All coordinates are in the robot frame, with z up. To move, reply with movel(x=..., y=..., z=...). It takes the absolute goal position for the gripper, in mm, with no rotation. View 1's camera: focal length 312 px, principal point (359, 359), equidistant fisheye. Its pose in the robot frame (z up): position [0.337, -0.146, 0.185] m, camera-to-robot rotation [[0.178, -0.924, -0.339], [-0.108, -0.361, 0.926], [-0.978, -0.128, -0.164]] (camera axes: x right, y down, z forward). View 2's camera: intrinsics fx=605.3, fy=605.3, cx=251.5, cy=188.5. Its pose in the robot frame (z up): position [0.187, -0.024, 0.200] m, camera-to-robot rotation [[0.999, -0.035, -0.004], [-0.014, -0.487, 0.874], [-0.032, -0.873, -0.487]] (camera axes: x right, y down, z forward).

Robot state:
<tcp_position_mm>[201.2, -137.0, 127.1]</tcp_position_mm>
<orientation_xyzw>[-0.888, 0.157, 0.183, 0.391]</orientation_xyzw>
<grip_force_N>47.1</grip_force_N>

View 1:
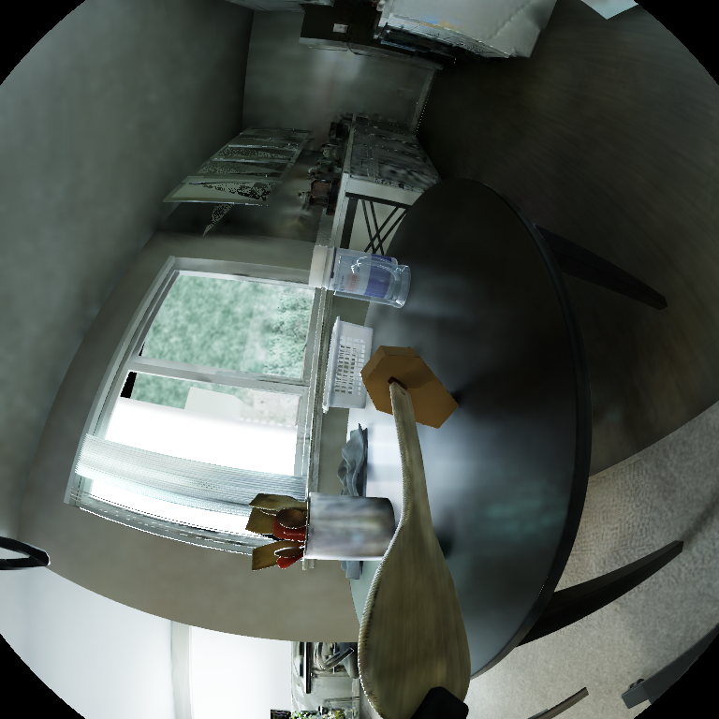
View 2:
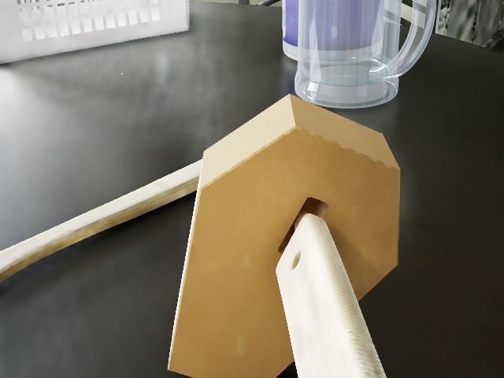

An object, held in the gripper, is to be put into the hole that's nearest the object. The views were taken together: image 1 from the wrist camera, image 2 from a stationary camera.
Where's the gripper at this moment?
[201.2, -137.0, 127.1]
